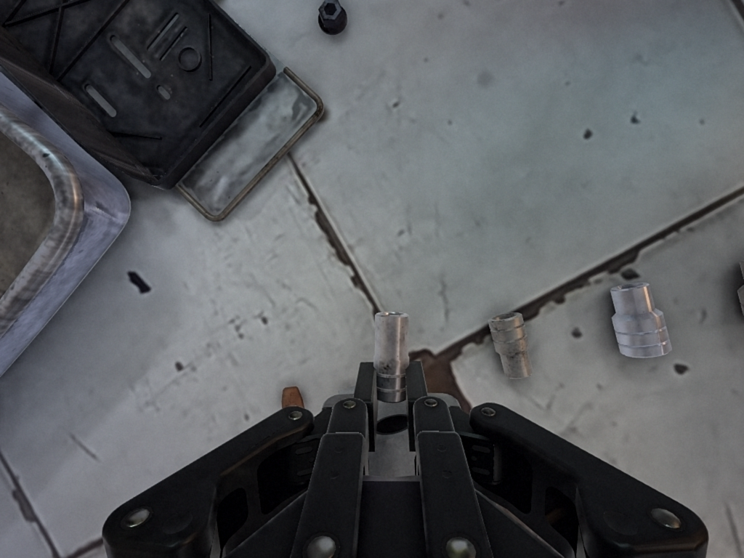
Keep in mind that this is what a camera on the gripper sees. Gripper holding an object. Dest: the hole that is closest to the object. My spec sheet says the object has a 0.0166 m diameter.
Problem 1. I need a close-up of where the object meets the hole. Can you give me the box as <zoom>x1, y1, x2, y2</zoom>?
<zoom>290, 270, 470, 450</zoom>
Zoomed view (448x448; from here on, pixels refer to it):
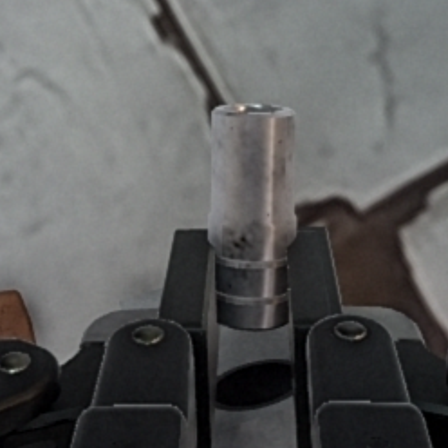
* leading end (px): [251, 315]
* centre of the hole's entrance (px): [256, 383]
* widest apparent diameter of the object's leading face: 88 px
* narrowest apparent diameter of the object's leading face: 32 px
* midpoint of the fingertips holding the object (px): [251, 275]
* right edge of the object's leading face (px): [295, 315]
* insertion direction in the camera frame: [0.22, 0.98, 0.01]
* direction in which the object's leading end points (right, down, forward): [-0.01, 1.00, 0.02]
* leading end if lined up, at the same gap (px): [240, 315]
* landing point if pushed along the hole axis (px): [266, 385]

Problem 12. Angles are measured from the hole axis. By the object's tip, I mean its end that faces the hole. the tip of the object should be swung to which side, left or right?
right

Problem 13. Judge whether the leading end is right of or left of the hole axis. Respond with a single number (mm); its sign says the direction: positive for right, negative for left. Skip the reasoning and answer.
1.9

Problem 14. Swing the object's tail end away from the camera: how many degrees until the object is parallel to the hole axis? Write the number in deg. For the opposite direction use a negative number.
1

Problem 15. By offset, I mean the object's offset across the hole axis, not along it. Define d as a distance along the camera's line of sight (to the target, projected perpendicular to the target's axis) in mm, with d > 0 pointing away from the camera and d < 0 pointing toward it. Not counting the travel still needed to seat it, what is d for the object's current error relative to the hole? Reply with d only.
-1.6

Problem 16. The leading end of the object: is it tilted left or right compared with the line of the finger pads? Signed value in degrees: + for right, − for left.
-2
